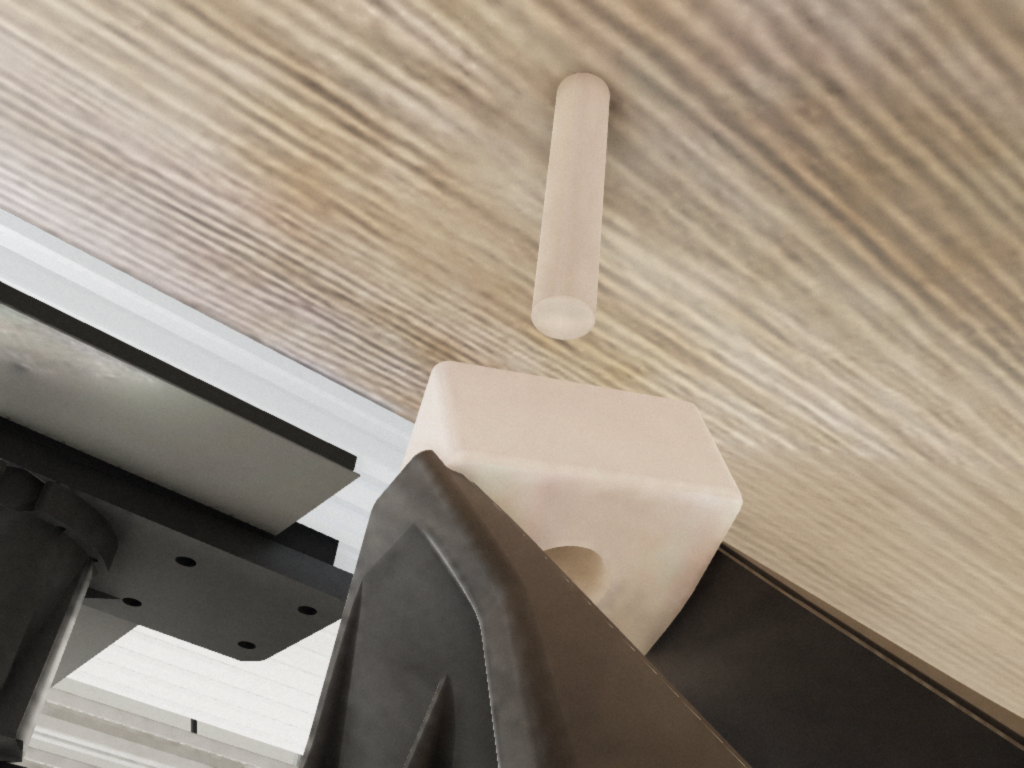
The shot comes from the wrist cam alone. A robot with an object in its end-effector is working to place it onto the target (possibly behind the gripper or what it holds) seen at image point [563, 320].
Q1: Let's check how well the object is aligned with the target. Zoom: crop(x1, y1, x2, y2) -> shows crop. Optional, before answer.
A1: crop(150, 130, 770, 750)
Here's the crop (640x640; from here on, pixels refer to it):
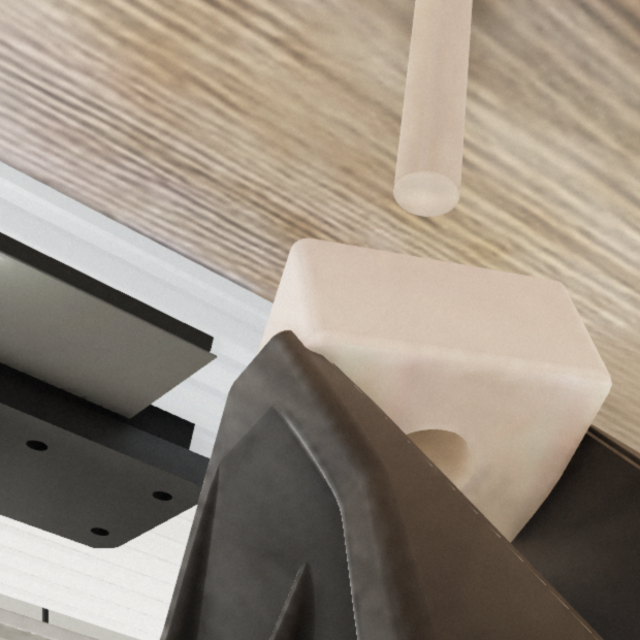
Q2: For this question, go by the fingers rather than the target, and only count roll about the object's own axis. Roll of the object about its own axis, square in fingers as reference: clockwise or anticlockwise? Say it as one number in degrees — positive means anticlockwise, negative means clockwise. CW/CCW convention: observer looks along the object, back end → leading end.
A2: 10
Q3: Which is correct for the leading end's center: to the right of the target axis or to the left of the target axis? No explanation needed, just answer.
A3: left
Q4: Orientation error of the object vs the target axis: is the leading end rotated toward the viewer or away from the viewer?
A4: away
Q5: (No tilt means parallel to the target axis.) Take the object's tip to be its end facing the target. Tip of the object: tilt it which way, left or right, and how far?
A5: 14° to the right
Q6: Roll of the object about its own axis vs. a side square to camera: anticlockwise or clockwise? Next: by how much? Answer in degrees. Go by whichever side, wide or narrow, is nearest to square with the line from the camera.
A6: 30 degrees clockwise
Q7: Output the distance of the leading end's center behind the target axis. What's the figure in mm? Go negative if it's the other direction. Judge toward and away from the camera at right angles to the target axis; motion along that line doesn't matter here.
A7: -6.6
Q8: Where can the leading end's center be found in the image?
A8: [393, 365]
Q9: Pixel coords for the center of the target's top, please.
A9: [426, 196]
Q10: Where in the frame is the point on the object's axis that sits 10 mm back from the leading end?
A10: [411, 430]
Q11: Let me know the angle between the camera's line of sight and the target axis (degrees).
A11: 49
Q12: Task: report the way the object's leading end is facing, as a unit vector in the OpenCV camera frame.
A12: [-0.16, -0.58, 0.80]
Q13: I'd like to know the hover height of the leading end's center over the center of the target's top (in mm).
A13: 30.5
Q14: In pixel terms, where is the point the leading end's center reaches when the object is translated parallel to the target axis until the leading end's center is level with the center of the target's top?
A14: [415, 159]
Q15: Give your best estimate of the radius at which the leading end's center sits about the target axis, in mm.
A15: 6.9
